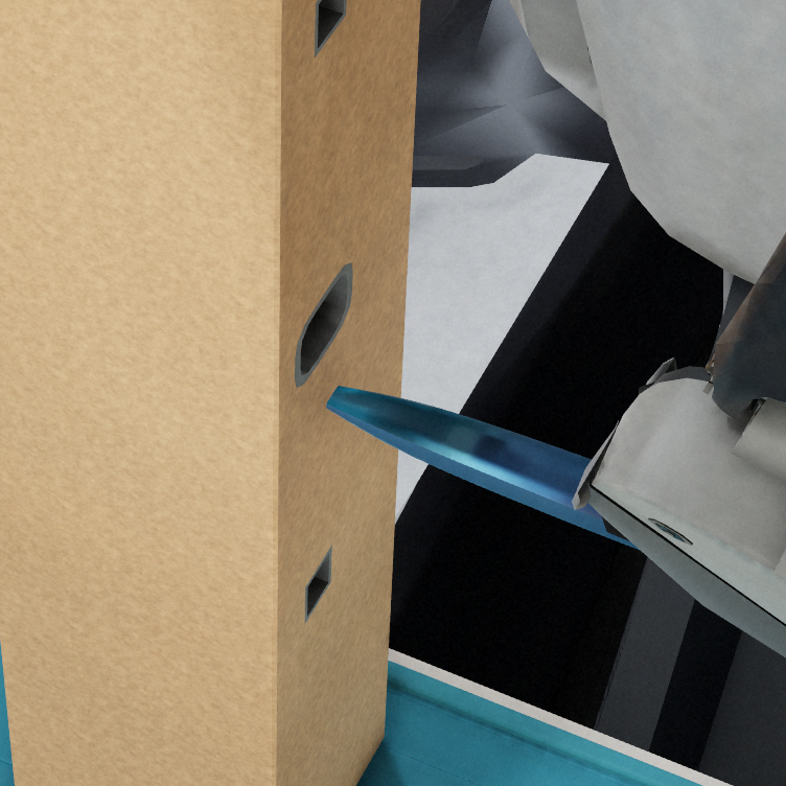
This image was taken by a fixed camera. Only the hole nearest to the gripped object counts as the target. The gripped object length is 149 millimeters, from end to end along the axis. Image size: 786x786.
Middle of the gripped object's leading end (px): (332,397)
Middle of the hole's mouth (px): (324,324)
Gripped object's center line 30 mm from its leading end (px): (564,484)
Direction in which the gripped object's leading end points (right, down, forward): [-0.90, -0.33, 0.31]
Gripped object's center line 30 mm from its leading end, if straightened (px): (565,484)
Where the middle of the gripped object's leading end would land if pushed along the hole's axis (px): (303,386)
